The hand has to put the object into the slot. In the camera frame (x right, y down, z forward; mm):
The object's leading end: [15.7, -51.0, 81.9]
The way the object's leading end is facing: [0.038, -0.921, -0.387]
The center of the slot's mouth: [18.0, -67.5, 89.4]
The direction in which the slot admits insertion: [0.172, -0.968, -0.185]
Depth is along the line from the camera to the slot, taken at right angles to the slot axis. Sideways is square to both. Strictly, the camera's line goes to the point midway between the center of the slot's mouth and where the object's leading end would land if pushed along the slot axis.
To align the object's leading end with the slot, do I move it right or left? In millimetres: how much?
left, 1 mm
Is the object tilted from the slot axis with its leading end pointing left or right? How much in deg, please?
left, 6.3 deg
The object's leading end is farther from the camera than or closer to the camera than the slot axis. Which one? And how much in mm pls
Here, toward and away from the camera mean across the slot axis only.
closer, 10 mm
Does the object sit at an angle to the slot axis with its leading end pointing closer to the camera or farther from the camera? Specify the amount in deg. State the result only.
closer, 12.8 deg
